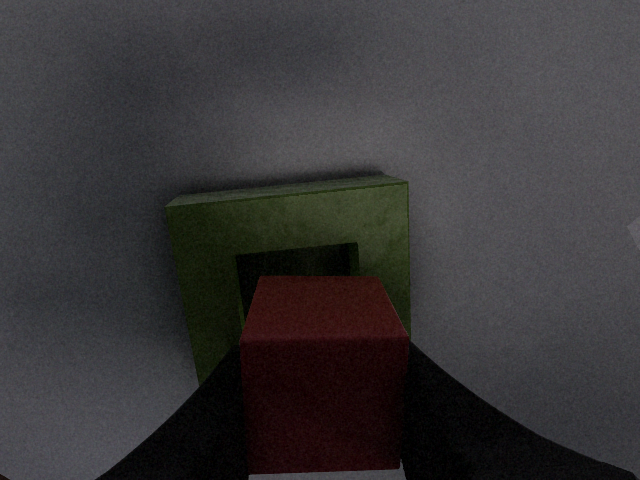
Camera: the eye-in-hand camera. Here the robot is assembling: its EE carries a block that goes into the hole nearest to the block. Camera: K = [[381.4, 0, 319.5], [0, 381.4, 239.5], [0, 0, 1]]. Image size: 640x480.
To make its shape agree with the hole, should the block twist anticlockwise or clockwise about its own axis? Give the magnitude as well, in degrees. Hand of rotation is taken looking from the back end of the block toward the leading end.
4.7 deg anticlockwise
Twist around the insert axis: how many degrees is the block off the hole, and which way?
4.7°, clockwise
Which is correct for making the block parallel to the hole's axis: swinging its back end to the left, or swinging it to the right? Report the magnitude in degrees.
6.9 deg right
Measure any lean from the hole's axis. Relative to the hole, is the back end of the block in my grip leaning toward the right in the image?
No
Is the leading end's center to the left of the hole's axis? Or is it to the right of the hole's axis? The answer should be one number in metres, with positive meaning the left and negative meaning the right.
-0.0038
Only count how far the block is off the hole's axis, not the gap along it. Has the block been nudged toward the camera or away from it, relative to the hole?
Away from it
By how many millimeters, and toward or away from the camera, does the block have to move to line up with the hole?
5.7 mm toward the camera.
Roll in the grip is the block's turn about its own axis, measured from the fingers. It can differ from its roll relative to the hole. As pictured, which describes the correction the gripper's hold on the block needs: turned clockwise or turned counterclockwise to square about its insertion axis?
It needs to be turned counterclockwise.
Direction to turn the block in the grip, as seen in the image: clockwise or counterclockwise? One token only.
counterclockwise
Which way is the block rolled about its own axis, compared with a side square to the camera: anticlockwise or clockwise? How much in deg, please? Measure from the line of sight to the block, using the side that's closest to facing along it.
3.9 deg clockwise
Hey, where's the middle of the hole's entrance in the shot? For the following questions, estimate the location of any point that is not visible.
x=301, y=306
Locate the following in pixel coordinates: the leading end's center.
x=319, y=328
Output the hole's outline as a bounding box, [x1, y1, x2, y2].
[230, 240, 363, 369]
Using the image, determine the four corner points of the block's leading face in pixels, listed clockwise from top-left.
x=258, y=275, x=378, y=273, x=374, y=377, x=263, y=379
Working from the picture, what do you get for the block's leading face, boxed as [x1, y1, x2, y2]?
[258, 273, 378, 379]
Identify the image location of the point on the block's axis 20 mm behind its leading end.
x=321, y=362
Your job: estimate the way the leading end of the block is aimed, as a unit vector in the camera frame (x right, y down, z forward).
[-0.04, -0.27, 0.96]
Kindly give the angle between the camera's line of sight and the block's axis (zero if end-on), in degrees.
28.9
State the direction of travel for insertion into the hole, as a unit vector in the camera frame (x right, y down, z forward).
[-0.16, -0.26, 0.95]
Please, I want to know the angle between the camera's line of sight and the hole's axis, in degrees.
25.7
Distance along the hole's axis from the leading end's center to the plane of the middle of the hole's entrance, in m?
0.0096 m
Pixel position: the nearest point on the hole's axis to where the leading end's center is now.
x=304, y=318
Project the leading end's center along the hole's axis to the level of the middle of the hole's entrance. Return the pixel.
x=315, y=316
